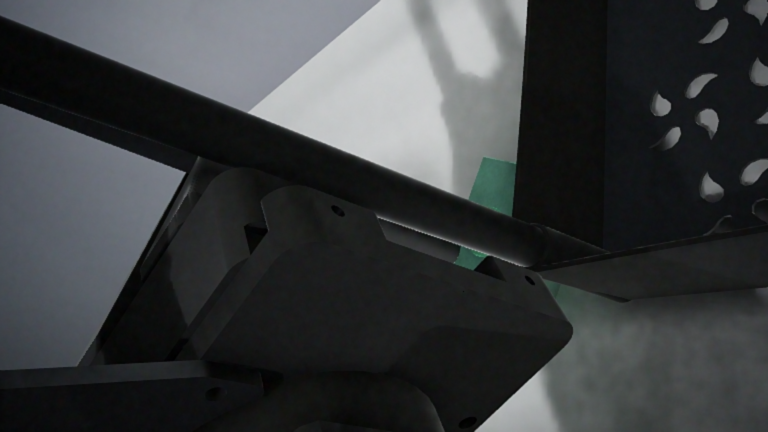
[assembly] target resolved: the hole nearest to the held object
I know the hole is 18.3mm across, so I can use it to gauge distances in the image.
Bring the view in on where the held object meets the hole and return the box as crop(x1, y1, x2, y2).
crop(330, 130, 510, 310)
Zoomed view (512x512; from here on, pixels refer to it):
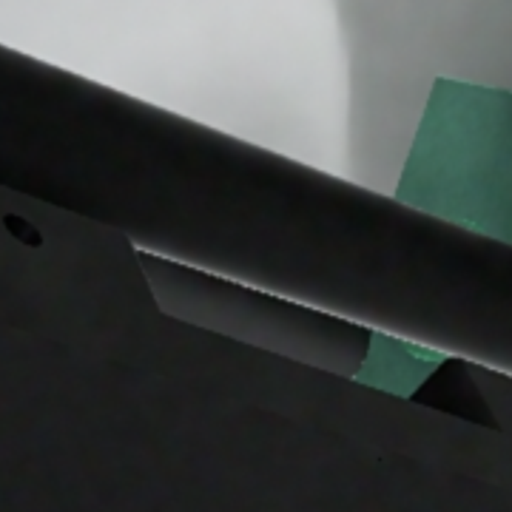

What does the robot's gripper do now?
Tilt the held object's tail end 2 deg toward the bottom of the picture and 2 deg toward the viewer, pivoting on its leading end. Move the held object 11 mm toward the top of the picture. Then slide it straight in.

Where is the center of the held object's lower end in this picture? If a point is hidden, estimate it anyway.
[338, 344]

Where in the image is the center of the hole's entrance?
[443, 289]

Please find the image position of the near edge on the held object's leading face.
[369, 356]

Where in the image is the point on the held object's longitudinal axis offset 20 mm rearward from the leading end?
[214, 295]

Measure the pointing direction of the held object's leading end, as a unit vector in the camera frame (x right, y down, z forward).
[0.78, 0.31, 0.55]

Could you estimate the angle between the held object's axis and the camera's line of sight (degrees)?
51

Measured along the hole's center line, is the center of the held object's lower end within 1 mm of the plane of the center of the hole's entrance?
No

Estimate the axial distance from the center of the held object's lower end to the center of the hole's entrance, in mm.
13

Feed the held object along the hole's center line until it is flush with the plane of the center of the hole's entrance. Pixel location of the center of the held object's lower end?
[415, 370]

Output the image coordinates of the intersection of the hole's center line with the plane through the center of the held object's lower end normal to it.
[367, 261]

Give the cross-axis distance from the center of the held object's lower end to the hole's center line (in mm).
11
